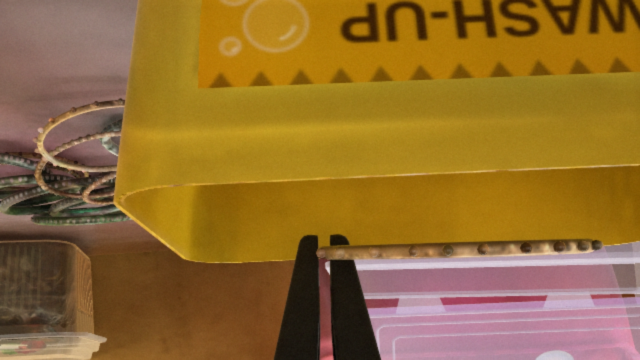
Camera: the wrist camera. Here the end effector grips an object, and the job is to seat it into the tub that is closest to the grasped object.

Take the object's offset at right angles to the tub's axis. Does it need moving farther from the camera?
Yes.
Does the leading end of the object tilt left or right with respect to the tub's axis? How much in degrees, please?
3 degrees right
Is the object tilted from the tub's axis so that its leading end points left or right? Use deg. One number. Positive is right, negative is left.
+3
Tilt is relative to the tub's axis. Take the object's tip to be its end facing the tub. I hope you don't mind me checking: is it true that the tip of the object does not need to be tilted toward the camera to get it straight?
Yes
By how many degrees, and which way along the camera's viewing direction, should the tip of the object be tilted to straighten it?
10° away from the camera
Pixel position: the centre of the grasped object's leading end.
(450, 242)
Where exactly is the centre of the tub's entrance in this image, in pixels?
(445, 222)
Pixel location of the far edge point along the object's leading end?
(451, 242)
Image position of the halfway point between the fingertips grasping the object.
(324, 243)
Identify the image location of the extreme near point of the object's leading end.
(448, 242)
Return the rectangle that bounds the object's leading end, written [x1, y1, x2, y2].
[310, 238, 601, 246]
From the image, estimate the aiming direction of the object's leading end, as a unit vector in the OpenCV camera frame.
[-0.03, -0.99, 0.11]
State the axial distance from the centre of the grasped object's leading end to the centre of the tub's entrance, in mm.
5.7
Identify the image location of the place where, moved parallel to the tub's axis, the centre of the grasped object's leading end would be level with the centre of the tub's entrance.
(447, 215)
